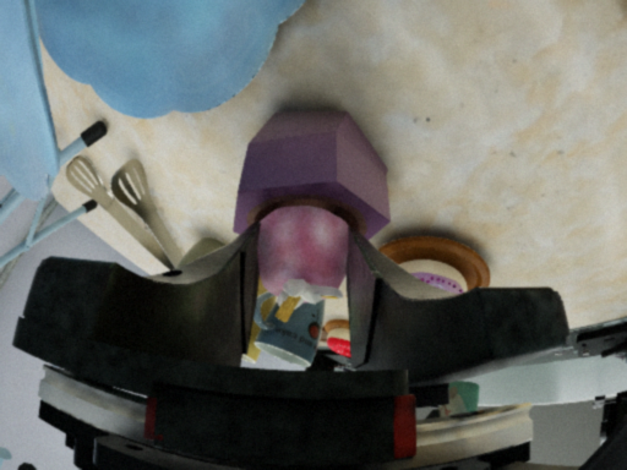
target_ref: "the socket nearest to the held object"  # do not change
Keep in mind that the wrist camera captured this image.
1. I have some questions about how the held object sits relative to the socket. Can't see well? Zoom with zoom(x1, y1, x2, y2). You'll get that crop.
zoom(170, 140, 380, 350)
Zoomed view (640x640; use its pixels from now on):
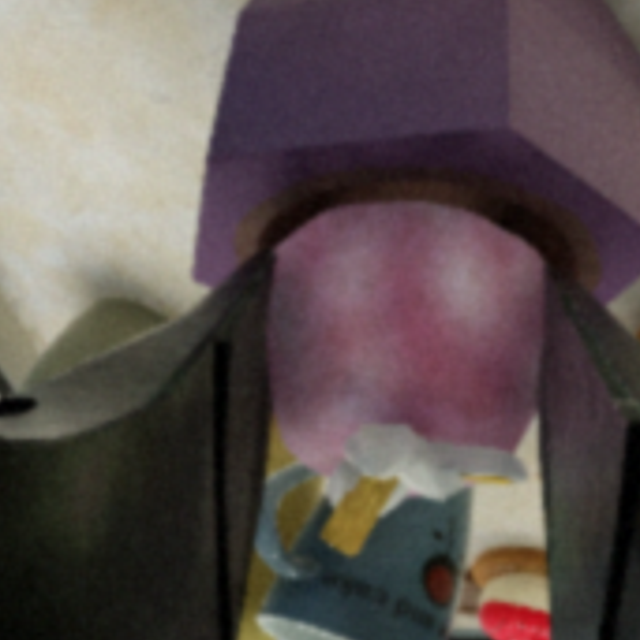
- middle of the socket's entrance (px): (416, 267)
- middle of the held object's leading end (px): (409, 295)
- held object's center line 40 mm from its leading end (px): (394, 497)
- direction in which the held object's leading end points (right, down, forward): [0.04, -0.80, 0.60]
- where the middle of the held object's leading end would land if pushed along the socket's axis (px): (410, 266)
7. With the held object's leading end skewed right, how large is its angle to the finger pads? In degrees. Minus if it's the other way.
0
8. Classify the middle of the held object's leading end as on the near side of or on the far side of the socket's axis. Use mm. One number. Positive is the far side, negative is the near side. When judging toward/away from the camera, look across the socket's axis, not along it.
0
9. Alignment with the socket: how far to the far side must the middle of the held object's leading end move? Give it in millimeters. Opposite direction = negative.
0
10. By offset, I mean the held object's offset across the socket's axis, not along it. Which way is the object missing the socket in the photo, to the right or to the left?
It's missing it to the left.
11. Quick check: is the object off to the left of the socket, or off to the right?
It's off to the left.
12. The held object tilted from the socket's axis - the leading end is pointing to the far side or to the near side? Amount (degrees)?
far side, 12 deg
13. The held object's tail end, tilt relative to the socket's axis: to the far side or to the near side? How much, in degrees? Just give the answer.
near side, 12 deg
